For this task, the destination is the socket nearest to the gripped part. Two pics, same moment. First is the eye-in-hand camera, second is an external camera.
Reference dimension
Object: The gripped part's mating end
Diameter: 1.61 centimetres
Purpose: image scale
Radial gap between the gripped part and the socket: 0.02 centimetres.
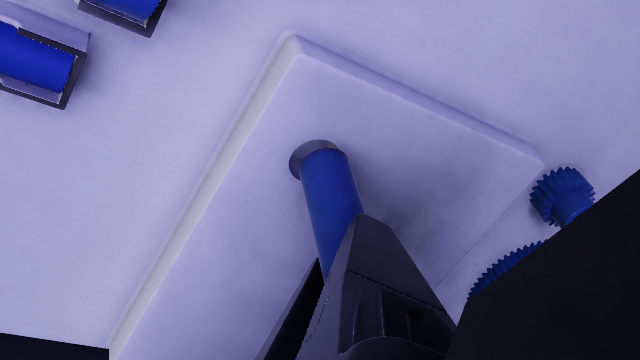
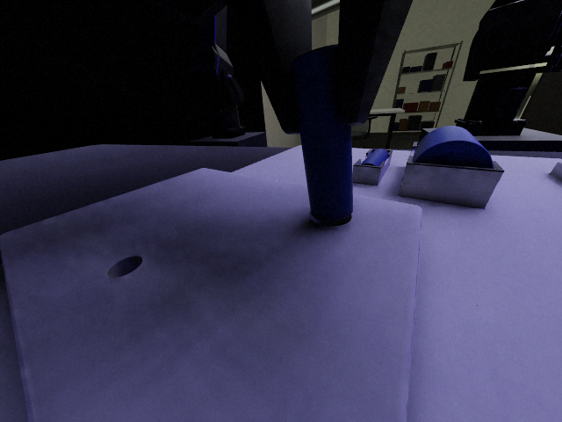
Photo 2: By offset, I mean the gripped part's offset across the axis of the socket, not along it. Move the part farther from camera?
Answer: Yes

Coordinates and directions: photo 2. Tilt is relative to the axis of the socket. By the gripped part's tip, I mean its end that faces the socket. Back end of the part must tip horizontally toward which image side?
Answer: Right

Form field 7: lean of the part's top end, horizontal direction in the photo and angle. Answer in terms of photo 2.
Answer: Left, 8°

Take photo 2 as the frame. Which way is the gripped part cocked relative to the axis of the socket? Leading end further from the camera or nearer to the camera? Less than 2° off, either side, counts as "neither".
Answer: neither
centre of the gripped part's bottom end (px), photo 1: (323, 165)
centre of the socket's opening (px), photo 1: (315, 161)
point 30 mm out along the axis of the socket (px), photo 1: (338, 225)
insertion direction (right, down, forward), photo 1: [-0.23, -0.62, 0.75]
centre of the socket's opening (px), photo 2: (329, 214)
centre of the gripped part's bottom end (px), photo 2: (331, 211)
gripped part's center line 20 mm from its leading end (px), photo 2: (327, 160)
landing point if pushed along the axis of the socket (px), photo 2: (331, 217)
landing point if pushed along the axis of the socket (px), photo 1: (321, 160)

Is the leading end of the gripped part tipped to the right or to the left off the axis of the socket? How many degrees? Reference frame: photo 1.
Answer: 4° right

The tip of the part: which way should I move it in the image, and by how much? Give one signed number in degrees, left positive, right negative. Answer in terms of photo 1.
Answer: 4°

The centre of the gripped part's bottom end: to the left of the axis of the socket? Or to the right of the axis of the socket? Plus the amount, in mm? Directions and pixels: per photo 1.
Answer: 2.1 mm right

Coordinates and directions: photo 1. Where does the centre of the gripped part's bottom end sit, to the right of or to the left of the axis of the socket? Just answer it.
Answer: right
